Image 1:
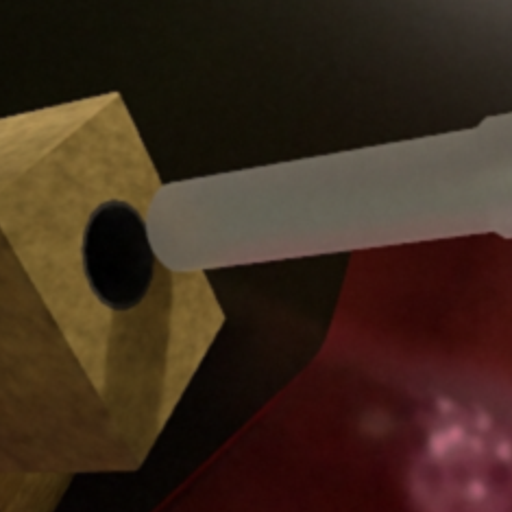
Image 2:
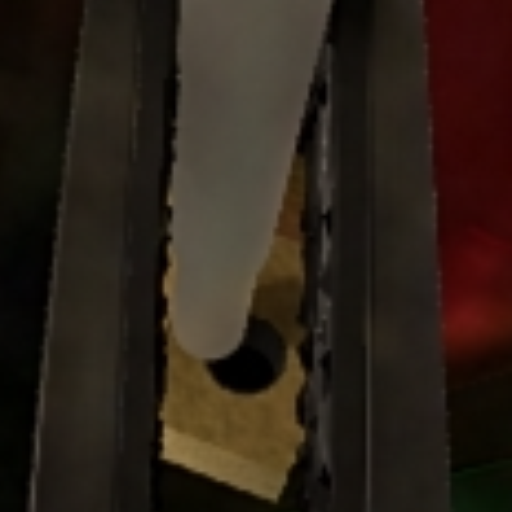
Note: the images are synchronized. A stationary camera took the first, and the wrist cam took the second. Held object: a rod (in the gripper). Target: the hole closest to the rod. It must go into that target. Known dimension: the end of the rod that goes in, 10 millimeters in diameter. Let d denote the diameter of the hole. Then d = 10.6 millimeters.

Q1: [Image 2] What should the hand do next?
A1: Shift the rod 0.57 cm to the right and 0.24 cm toward the viewer. Then slide it straight in.
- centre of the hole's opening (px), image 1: (120, 254)
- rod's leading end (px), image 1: (168, 228)
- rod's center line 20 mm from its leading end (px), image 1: (331, 203)
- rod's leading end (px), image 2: (208, 327)
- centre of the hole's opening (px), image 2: (245, 355)
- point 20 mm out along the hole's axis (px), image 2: (255, 314)
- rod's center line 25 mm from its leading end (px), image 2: (216, 271)
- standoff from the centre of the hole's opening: 0.23 cm
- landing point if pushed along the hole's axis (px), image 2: (207, 331)
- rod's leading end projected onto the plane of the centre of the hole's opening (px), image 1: (151, 231)
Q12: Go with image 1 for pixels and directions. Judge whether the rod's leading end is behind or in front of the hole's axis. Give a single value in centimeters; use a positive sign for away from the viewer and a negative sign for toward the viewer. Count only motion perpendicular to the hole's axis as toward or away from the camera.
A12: 0.59
